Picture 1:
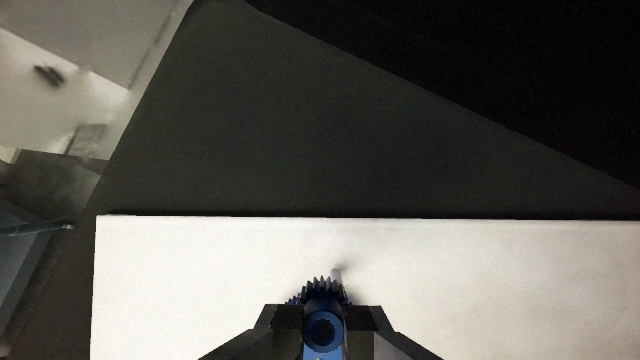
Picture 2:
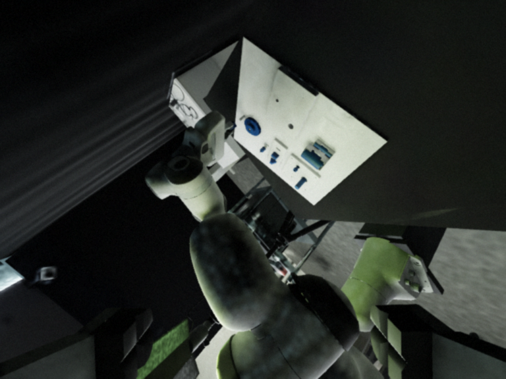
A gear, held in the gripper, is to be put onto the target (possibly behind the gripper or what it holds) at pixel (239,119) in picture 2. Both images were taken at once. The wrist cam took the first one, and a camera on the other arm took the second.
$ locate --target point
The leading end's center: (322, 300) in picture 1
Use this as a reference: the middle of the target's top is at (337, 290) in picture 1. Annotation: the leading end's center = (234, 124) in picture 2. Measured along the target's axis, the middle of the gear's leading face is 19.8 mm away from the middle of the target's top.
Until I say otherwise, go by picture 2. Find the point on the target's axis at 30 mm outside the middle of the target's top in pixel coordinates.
(233, 125)

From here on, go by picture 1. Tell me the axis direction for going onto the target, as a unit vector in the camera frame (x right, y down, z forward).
[0.00, 0.04, 1.00]

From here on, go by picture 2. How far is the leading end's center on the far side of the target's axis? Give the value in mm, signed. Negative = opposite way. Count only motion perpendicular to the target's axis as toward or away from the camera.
10

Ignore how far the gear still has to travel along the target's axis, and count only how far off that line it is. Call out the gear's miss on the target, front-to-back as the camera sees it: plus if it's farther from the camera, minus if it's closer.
+10 mm

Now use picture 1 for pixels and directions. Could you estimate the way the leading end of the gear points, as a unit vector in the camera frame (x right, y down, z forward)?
[0.01, 0.03, 1.00]

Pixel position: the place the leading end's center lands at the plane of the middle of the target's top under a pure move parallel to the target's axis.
(322, 280)

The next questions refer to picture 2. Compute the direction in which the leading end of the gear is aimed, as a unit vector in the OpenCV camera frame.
[0.65, -0.66, 0.37]

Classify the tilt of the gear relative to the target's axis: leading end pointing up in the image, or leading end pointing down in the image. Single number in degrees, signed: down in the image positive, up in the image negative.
0

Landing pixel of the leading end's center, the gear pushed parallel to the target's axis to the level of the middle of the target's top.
(238, 120)

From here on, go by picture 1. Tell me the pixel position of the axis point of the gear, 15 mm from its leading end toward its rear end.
(323, 321)
